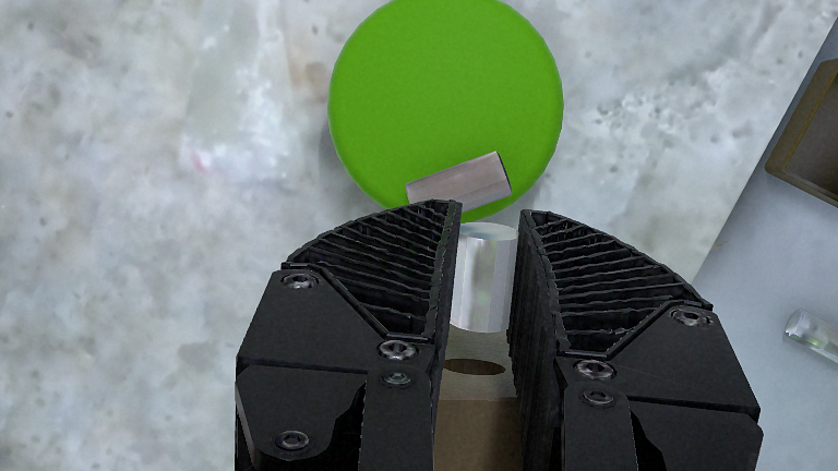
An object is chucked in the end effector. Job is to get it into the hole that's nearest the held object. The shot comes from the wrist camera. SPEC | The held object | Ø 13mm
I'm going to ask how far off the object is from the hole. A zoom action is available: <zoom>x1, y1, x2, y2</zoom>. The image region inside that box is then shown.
<zoom>360, 190, 590, 420</zoom>
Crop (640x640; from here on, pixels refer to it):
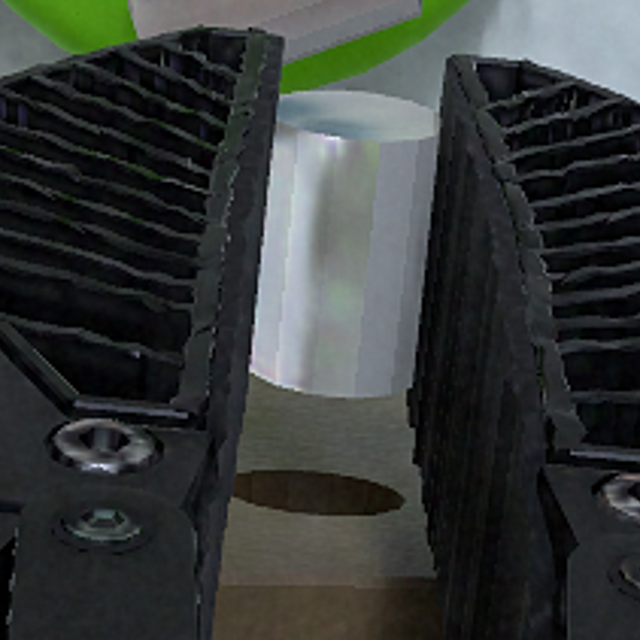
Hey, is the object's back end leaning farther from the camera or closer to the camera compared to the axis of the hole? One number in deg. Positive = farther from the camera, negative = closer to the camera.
-10
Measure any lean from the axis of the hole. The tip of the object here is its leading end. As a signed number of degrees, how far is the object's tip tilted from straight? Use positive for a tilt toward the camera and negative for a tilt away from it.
-10°
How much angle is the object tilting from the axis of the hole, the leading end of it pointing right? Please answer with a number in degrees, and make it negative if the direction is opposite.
-1
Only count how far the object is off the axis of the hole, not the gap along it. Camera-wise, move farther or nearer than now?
Farther
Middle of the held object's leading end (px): (330,369)
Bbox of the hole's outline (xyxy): [219, 469, 405, 516]
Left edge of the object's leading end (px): (240,359)
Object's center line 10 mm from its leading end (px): (344,236)
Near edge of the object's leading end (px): (327,402)
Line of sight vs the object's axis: 70 deg
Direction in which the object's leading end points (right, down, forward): [-0.08, 0.96, 0.27]
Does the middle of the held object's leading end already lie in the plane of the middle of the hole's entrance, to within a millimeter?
No
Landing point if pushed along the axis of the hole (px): (319,500)
